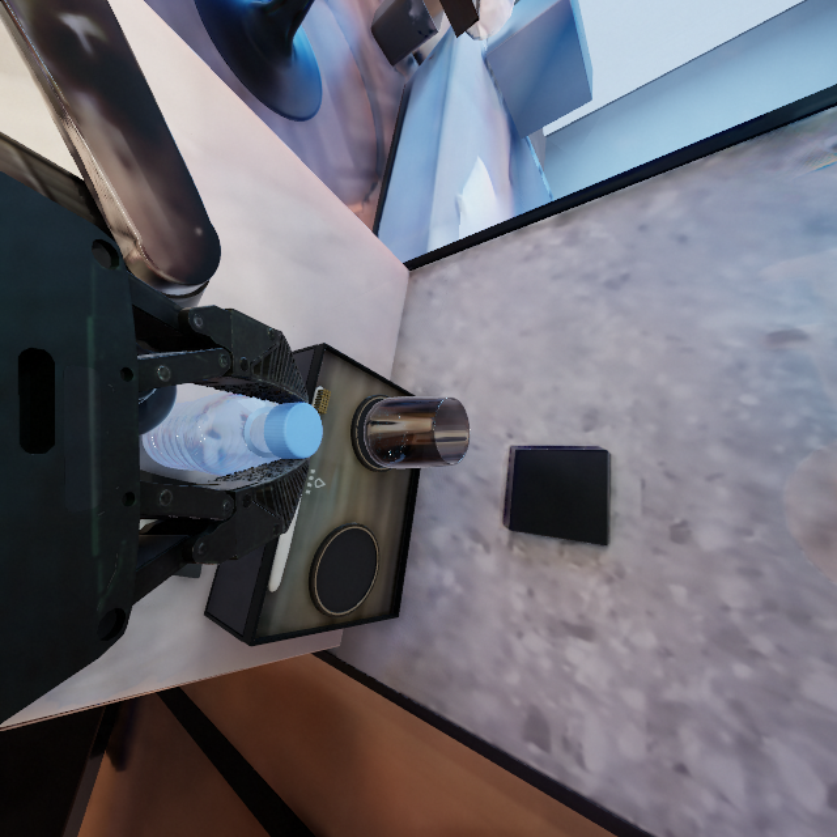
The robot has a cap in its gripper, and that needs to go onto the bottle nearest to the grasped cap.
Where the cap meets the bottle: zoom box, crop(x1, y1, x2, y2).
crop(200, 360, 340, 500)
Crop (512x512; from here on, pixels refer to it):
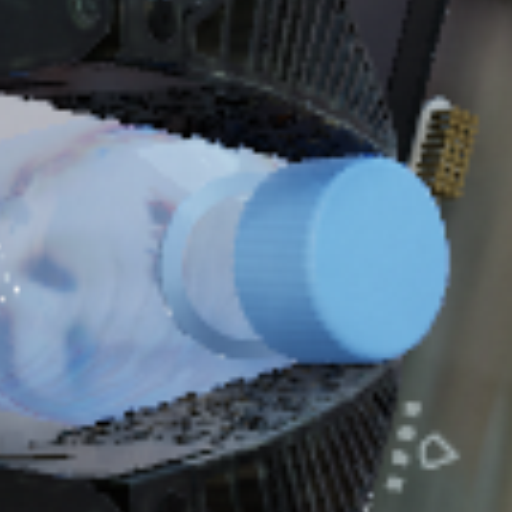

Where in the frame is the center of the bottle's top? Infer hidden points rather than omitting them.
(287, 264)

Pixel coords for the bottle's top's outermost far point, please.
(355, 261)

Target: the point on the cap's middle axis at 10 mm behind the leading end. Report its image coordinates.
(364, 259)

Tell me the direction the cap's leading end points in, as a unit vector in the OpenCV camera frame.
[-0.92, 0.05, 0.39]

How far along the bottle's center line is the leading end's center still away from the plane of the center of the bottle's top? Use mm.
21.6 mm

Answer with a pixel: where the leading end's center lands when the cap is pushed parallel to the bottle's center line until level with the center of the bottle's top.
(236, 264)

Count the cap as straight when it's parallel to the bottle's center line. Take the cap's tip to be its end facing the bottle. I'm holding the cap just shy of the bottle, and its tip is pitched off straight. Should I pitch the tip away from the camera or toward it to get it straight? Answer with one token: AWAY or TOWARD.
AWAY

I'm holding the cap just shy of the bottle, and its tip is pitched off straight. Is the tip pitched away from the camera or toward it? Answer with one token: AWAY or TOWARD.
TOWARD

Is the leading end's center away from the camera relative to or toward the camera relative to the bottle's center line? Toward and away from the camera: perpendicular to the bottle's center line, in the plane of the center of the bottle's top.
toward

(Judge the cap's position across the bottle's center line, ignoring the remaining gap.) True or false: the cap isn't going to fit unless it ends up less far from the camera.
False
